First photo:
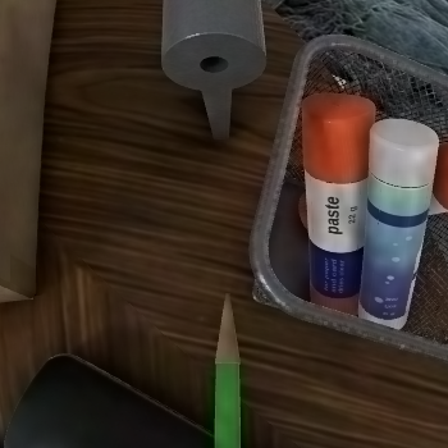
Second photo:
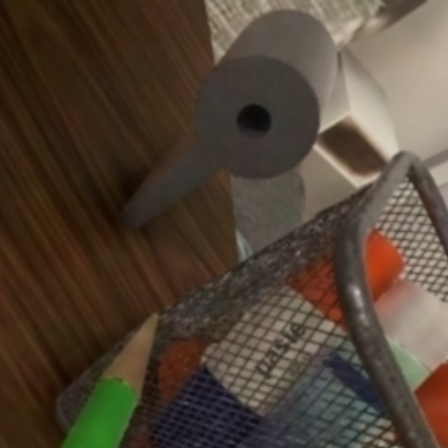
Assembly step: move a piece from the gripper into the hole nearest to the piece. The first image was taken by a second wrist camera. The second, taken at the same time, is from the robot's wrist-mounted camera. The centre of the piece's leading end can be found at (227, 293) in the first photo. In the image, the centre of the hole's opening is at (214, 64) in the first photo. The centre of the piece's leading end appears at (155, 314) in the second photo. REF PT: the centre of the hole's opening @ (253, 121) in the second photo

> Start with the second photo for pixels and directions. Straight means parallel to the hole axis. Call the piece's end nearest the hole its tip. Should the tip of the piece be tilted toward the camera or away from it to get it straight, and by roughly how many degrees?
Toward the camera, 4°

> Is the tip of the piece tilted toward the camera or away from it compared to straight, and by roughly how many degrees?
Away from the camera, 4°

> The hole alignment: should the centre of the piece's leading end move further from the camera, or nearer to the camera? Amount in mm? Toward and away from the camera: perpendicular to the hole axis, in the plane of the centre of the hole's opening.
Nearer, 4.8 mm

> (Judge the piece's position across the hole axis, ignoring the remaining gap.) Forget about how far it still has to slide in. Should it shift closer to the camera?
Yes
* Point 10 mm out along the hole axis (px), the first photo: (214, 83)
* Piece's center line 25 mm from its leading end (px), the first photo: (227, 363)
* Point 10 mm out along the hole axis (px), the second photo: (247, 134)
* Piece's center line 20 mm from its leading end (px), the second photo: (125, 376)
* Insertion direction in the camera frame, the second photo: [0.35, -0.64, 0.68]
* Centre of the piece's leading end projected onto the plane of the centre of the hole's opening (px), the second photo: (248, 135)
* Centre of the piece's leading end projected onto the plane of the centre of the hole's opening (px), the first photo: (220, 70)

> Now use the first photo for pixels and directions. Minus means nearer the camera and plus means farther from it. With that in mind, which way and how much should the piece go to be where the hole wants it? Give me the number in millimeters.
-4.1 mm

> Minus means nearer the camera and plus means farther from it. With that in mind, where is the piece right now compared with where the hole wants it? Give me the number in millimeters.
+4.1 mm
